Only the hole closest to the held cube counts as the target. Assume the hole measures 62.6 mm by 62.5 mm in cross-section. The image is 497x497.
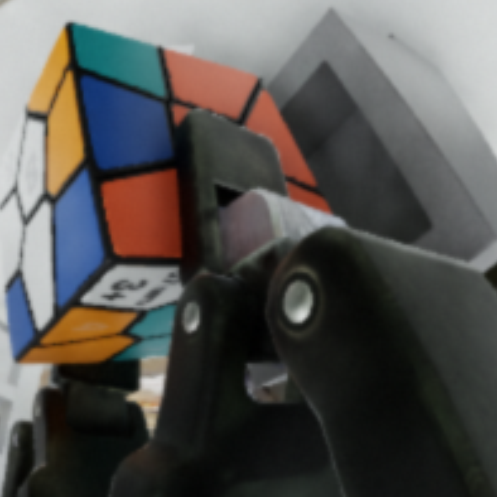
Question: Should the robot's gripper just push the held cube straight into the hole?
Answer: No. Shift the held cube 6.1 mm up in the image and 3.3 mm closer to the camera. Then guide it straight in.
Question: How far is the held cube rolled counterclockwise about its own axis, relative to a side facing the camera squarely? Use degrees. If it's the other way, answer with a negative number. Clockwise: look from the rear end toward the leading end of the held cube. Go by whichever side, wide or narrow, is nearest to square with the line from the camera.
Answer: 34
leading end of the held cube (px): (237, 218)
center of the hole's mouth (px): (305, 200)
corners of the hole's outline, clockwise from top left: (325, 58), (434, 226), (277, 335), (217, 180)
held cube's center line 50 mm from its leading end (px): (64, 205)
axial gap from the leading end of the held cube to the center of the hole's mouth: 24.2 mm
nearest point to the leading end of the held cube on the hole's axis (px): (246, 196)
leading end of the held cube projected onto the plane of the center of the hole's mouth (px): (295, 220)
